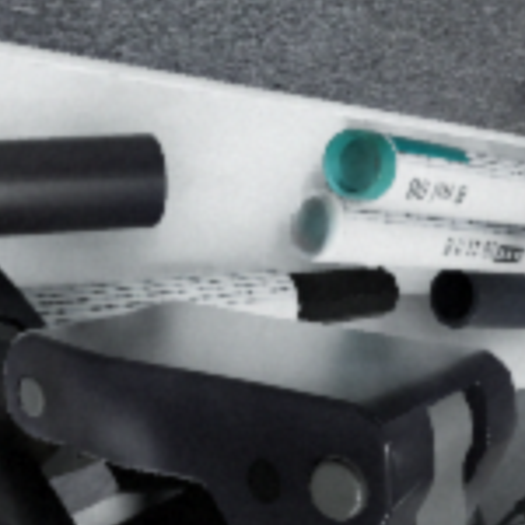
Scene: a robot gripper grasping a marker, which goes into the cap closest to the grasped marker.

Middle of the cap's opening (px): [454, 294]
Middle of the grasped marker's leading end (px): [381, 291]
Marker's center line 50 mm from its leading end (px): [236, 307]
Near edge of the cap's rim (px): [474, 296]
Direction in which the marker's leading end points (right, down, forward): [0.68, 0.07, 0.73]
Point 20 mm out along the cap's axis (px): [407, 291]
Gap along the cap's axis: 25.5 mm
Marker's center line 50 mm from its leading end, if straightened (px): [231, 280]
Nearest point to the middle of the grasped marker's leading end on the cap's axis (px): [393, 290]
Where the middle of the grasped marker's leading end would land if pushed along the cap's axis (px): [442, 295]
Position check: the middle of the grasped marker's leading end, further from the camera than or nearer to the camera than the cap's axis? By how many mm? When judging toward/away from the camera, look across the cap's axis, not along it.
Further, 5.0 mm
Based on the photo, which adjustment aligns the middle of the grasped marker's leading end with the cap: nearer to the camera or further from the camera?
Nearer
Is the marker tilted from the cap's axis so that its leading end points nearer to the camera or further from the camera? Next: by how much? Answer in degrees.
Further, 3°
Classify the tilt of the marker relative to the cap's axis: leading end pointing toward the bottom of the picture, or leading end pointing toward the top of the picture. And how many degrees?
Up, 7°
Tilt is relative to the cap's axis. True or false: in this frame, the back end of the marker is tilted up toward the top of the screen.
False
